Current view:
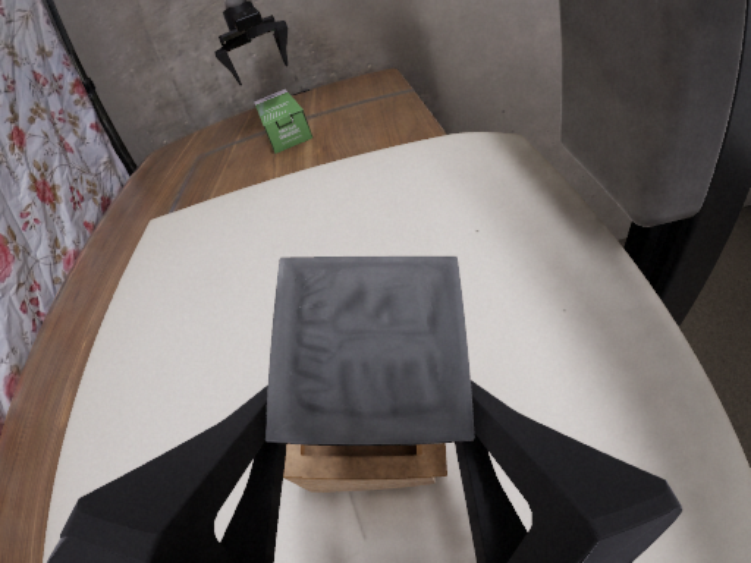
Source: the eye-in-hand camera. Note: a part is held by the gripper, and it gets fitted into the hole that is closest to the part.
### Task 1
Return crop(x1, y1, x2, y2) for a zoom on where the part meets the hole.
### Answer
crop(240, 280, 470, 510)
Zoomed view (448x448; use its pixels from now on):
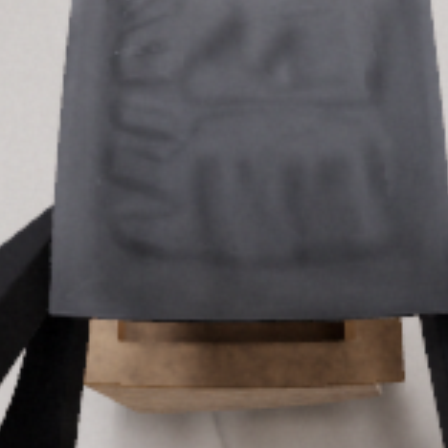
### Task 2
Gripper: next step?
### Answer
Swing the part's rear end 3.1° to the right and 4.5° toward the top of the picture, pivoting on its leading end. Move the part 0.26 cm to the left. Then push it straight in.
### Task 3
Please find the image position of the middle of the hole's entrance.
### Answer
(235, 230)
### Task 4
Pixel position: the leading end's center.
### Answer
(253, 194)
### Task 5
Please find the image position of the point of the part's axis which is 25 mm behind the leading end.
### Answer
(252, 168)
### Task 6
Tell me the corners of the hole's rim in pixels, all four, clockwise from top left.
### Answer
(126, 122), (343, 124), (355, 340), (117, 341)
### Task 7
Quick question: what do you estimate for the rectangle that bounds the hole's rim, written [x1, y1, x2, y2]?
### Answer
[117, 122, 355, 341]
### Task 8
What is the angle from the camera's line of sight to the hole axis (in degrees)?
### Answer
12.1°
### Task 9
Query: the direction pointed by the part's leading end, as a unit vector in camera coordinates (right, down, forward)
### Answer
[-0.01, 0.43, 0.90]
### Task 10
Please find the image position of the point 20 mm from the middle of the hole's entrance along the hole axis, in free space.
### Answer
(238, 212)
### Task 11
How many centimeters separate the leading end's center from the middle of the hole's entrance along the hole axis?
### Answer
Can't tell exactly when looking along the axis: roughly 2.00 to 3.90 cm. A look from the side would help.
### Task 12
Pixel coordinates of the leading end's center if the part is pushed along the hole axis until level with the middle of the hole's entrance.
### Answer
(246, 229)
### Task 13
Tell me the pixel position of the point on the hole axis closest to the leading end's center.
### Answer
(240, 196)
